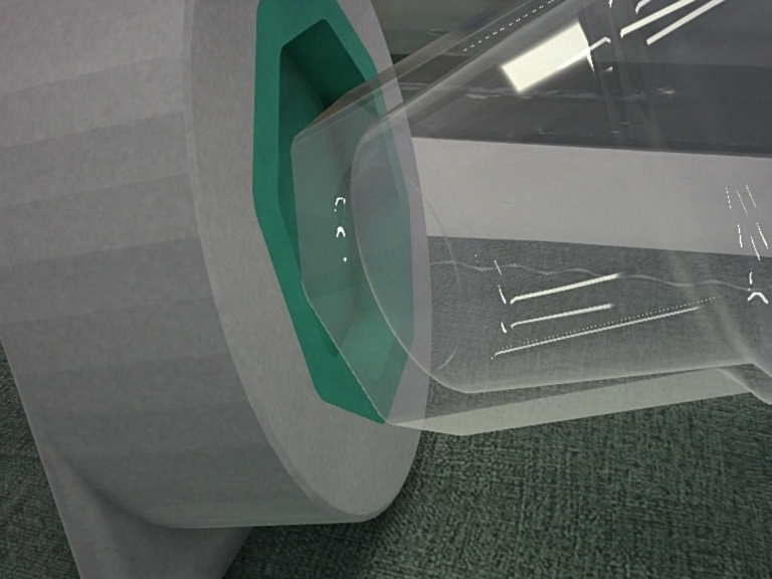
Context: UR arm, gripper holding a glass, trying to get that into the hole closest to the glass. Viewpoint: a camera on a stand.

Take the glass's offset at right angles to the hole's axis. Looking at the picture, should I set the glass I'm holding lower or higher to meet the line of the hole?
higher
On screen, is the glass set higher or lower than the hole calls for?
lower
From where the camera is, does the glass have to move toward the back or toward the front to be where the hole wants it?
back
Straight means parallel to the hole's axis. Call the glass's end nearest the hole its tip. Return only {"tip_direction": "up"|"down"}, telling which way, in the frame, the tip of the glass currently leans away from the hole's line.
{"tip_direction": "down"}
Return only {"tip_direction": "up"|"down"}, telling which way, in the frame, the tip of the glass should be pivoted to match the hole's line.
{"tip_direction": "up"}
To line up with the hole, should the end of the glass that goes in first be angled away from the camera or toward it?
toward
